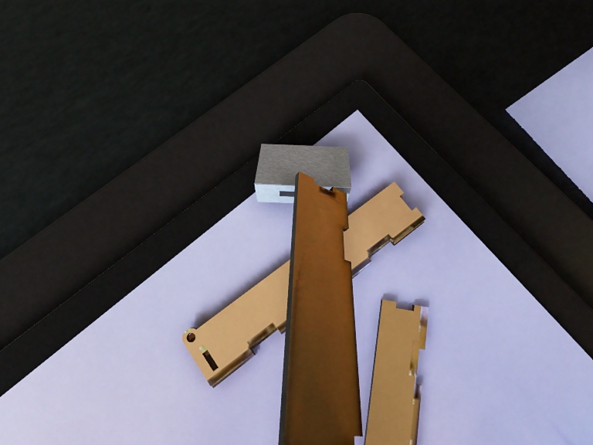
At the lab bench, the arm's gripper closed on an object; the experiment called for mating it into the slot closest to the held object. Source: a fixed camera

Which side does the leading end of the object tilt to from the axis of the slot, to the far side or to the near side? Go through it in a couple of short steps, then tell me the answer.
If it were straight, the object would be seen about 45° from end-on
It's seen about 47° from end-on
Its back end leans 47 - 45 = 2° to the far side, so its leading end points to the near side
Final answer: Near side
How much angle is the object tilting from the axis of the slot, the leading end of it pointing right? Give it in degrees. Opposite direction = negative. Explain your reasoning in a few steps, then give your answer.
Leading end at (321, 184)
50 mm back along its center line: (322, 288)
If it were straight, that would be at (322, 286)
The difference has a component of 0.4 px left
At about 2.83 px/mm, that's 0.4 / 2.83 = 0.1 mm
Its back end leans asin(0.1 / 50) = 0° that way
Final answer: 0
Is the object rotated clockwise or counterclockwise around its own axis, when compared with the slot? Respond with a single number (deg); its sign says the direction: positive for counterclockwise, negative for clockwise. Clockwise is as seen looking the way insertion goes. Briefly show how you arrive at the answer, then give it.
Across its leading end, its midline runs from (297, 173) to (344, 194)
Matched to the slot, that would run from (293, 183) to (350, 185)
So it's rolled about 29° clockwise
Final answer: -29
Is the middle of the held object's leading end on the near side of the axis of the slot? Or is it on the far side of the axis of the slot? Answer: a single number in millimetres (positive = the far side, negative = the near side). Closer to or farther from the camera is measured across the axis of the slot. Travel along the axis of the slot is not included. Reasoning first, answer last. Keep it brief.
Leading end at (321, 184), slot at (306, 194)
Gap along the axis ≈ 2.7 mm
Pushed straight in, it lands at (321, 180)
Its miss has a component of 14.7 px to the near side
Scale that way ≈ 1.48 px/mm
Offset = 14.7 / 1.48 = 9.9 mm
Final answer: -9.9
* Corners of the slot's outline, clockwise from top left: (279, 190), (334, 193), (333, 198), (279, 196)
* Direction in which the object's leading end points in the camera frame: [0.05, -0.82, 0.58]
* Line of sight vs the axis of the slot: 47 deg
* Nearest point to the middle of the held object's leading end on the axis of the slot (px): (306, 198)
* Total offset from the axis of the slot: 12.1 mm
